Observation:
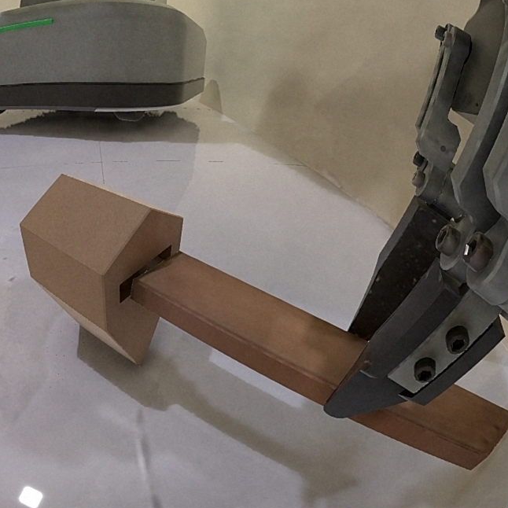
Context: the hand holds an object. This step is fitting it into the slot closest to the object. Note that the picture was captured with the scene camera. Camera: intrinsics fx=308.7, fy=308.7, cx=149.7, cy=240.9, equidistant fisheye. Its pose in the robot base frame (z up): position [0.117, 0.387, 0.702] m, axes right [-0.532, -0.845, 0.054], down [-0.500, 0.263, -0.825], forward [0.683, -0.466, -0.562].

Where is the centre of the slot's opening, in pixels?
(147, 272)
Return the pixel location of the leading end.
(155, 271)
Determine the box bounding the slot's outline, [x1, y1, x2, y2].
[119, 244, 171, 303]
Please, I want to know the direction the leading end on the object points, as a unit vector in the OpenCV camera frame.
[-0.79, -0.38, 0.49]
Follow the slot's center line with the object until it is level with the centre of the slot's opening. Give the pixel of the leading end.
(149, 269)
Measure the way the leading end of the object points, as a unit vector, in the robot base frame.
[0.94, 0.34, 0.00]
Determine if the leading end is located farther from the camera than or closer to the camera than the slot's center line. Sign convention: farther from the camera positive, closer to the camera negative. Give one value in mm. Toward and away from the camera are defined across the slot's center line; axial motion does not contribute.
0
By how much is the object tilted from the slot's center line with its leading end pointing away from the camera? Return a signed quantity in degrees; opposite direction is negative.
1
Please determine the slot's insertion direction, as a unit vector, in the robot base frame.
[0.93, 0.36, 0.00]
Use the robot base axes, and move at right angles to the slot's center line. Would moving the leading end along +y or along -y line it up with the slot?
+y
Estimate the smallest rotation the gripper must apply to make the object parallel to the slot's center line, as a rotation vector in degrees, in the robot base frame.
[0, 0, 1]
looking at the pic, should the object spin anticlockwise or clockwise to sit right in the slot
anticlockwise
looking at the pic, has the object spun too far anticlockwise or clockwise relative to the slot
clockwise
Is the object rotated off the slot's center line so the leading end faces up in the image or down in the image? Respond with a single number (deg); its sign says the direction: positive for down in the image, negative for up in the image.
-1
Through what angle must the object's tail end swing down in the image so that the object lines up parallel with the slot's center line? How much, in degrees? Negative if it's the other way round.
-1
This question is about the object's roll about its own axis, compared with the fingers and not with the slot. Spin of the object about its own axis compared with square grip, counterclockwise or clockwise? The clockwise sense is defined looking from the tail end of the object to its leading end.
clockwise
